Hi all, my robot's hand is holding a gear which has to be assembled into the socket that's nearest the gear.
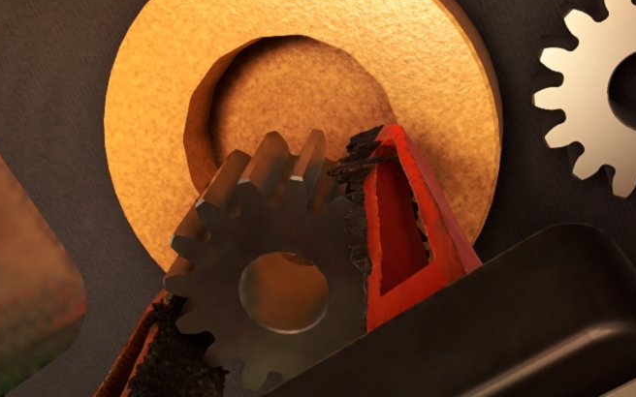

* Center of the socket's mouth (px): x=288, y=147
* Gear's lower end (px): x=305, y=230
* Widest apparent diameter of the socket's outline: 224 px
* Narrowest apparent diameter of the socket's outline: 211 px
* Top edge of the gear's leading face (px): x=304, y=127
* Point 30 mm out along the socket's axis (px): x=244, y=185
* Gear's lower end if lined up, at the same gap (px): x=269, y=164
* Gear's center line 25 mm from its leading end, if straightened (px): x=269, y=277

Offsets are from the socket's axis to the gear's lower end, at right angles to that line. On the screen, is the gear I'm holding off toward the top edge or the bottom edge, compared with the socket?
bottom

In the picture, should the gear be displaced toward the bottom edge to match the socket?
No

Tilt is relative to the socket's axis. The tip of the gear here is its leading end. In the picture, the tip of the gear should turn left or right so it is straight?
right

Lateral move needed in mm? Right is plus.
-7 mm

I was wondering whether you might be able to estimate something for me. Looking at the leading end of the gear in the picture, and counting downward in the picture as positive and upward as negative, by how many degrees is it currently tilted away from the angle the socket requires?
-6°

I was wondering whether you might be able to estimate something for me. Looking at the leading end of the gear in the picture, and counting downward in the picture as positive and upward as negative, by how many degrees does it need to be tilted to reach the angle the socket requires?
+6°
